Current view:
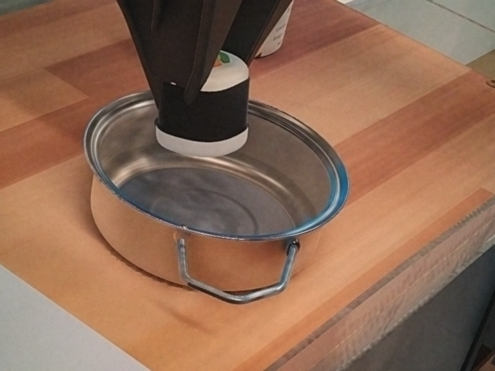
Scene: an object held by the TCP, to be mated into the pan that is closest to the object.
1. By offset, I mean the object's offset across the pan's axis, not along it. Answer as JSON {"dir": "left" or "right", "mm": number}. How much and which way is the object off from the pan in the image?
{"dir": "left", "mm": 7}

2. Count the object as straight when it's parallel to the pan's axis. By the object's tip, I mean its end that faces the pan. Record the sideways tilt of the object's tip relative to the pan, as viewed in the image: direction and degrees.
Right, 9°

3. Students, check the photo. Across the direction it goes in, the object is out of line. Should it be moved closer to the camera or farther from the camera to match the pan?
Closer

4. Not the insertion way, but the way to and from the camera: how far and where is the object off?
5 mm too far from the camera

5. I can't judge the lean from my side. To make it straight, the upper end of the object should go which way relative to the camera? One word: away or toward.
toward

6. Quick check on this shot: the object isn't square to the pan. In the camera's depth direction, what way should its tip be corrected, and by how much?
Away from the camera, 6°

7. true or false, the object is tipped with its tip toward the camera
true
